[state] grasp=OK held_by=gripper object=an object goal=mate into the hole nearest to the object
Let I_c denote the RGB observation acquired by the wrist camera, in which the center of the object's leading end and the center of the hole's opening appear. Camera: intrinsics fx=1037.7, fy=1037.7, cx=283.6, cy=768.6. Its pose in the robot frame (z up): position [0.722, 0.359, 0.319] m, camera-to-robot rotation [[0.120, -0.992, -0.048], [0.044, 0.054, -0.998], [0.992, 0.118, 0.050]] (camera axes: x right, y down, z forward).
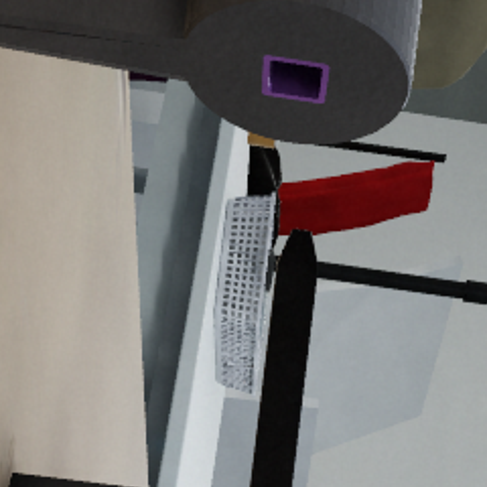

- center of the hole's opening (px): (294, 80)
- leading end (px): (301, 233)
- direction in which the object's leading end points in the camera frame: [0.12, -0.99, 0.02]
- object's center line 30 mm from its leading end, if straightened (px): (277, 442)
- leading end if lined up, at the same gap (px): (276, 235)
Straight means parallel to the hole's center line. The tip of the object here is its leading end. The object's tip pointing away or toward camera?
away
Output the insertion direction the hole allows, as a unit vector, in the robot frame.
[1.00, 0.00, 0.00]
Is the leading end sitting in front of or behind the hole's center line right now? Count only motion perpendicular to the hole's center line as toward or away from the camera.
in front
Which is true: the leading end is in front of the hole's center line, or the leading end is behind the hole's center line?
in front
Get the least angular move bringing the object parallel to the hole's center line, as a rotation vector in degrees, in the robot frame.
[0, 0, 4]
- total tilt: 4.0°
